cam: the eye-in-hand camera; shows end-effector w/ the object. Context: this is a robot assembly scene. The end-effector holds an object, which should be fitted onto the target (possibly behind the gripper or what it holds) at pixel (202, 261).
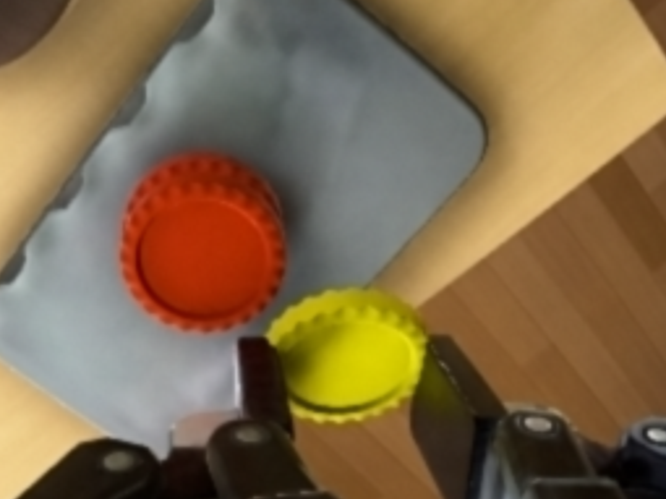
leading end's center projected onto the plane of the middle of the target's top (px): (340,326)

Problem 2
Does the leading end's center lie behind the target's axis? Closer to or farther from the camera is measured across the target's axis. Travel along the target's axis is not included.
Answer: yes

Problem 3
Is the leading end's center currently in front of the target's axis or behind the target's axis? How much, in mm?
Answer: behind, 15.6 mm

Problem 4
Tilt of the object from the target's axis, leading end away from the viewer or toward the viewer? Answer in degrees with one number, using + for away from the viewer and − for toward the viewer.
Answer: -16.2

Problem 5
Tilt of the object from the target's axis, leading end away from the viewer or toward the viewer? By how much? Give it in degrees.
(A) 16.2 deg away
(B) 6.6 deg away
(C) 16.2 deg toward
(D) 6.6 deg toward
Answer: C
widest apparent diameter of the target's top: 167 px
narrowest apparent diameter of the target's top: 149 px
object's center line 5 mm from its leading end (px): (347,366)
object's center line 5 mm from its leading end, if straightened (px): (346,361)
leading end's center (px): (343,347)
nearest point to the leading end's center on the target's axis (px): (200,281)
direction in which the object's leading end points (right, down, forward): [-0.06, -0.67, 0.74]
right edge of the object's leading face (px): (425,340)
